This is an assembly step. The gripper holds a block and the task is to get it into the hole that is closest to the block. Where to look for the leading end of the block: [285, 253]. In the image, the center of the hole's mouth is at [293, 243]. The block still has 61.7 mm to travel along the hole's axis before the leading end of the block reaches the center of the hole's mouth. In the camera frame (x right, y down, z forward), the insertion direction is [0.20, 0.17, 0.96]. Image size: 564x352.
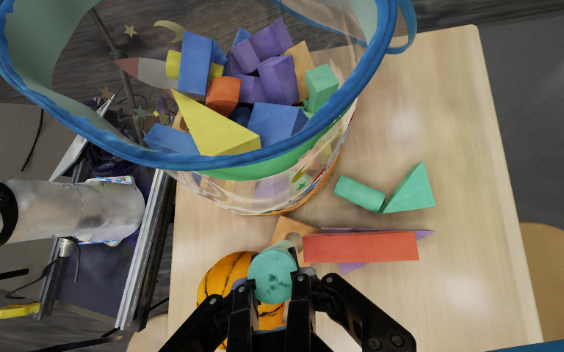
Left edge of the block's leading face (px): [272, 253]
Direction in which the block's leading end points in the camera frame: [0.08, 0.25, 0.96]
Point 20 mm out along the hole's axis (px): [291, 245]
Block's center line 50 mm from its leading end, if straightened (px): [277, 261]
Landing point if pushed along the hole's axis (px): [292, 246]
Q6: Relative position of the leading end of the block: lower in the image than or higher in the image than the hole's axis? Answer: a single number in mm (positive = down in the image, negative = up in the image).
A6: +5.0
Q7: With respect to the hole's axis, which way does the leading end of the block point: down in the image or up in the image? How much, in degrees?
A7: Down, 5 degrees
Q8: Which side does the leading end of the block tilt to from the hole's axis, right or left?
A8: Left
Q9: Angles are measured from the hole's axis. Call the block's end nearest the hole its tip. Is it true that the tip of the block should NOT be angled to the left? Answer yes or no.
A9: yes
